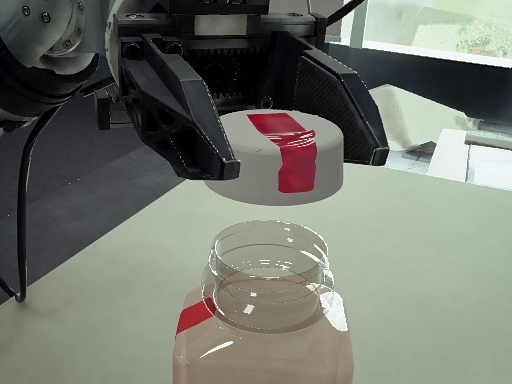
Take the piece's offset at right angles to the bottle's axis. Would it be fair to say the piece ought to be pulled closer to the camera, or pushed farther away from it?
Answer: pulled
